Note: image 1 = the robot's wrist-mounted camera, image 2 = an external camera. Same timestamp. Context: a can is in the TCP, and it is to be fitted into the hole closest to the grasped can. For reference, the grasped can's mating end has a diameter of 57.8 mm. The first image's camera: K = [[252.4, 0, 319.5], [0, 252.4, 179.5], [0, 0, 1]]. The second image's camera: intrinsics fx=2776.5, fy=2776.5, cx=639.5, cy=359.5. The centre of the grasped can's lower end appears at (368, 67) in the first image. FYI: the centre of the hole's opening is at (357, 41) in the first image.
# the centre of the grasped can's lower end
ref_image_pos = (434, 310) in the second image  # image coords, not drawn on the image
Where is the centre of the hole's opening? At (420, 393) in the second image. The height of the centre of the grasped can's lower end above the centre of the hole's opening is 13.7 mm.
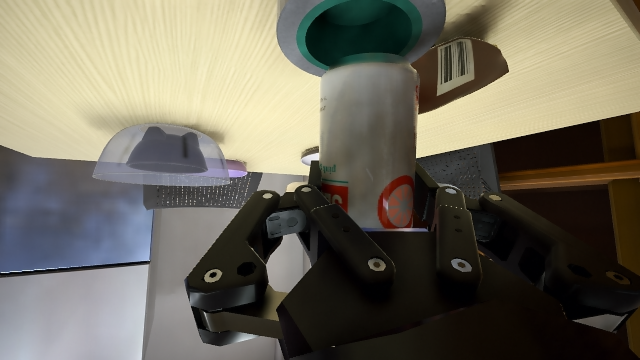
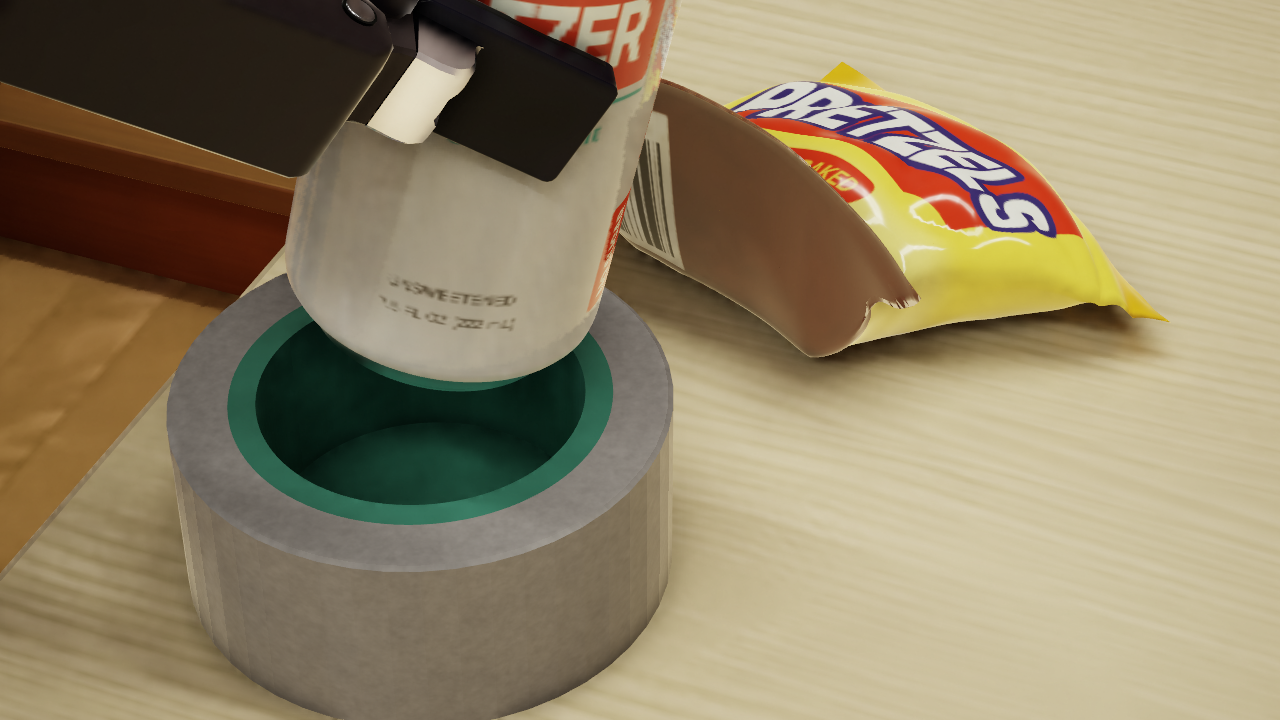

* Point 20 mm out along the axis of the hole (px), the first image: (357, 73)
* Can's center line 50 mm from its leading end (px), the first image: (365, 151)
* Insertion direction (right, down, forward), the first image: [0.00, -0.99, 0.11]
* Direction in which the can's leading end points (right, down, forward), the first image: [0.01, -0.99, -0.11]
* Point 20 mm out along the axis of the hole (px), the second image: (415, 308)
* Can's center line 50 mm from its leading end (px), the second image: (484, 87)
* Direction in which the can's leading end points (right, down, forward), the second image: [-0.22, 0.76, 0.62]
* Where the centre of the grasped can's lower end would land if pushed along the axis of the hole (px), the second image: (438, 367)
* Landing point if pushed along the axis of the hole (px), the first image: (367, 45)
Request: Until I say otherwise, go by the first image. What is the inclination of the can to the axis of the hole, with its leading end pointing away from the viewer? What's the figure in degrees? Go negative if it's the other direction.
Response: -12
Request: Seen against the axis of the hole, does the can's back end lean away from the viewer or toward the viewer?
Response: Away
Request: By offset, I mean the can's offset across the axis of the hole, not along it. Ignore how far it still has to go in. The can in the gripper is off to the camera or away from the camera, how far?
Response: Away from the camera, 5 mm.
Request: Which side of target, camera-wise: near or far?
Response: Far.
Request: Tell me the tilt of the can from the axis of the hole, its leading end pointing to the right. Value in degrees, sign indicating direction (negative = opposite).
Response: 3
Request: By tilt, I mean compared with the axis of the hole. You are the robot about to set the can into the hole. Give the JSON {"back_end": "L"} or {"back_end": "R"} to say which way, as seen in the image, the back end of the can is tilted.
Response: {"back_end": "L"}
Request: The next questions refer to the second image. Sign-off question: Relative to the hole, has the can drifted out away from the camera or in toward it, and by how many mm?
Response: Out away from the camera, 7 mm
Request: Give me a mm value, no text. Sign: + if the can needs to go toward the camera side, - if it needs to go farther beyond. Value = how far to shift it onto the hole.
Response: 7
